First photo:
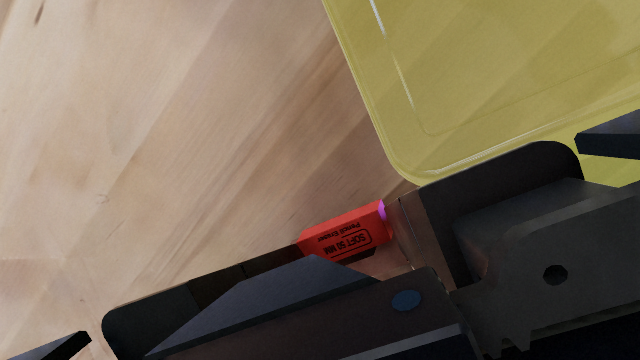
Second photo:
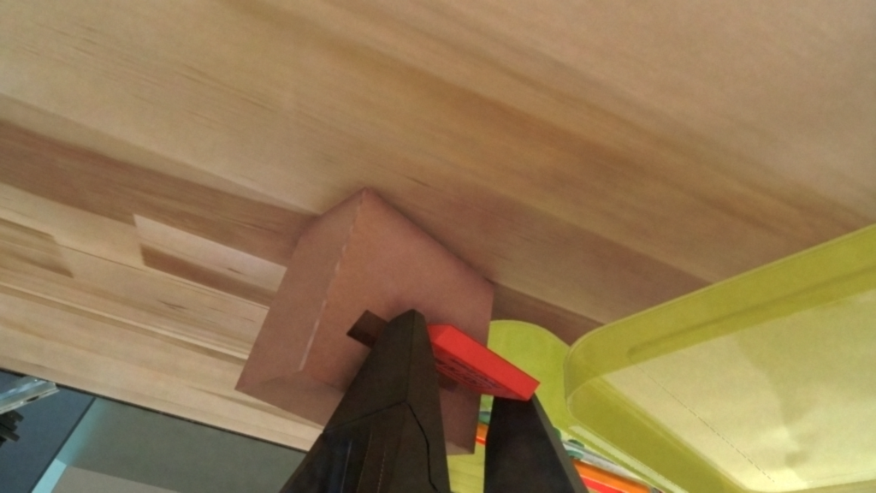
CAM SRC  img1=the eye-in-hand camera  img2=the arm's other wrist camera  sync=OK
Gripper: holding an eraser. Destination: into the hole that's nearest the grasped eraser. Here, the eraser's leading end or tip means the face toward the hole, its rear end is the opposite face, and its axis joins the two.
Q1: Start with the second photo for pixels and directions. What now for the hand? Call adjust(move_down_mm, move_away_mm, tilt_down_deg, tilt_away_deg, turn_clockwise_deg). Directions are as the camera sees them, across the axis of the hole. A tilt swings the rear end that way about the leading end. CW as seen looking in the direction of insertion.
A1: adjust(-4.4, -10.5, -11, 8, 0)
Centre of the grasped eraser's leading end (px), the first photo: (354, 248)
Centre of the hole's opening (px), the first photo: (335, 262)
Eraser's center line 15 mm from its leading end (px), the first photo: (342, 228)
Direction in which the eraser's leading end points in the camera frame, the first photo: [0.43, 0.77, 0.47]
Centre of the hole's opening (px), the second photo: (411, 353)
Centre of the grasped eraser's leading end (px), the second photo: (444, 360)
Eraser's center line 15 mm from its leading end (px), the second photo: (478, 363)
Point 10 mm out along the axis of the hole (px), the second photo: (435, 347)
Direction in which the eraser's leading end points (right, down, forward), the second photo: [-0.65, 0.13, 0.75]
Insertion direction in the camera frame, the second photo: [-0.71, 0.31, 0.63]
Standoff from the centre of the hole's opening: 2.4 mm
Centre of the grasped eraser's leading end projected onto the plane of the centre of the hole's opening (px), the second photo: (438, 362)
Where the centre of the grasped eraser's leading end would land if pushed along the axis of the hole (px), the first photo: (356, 252)
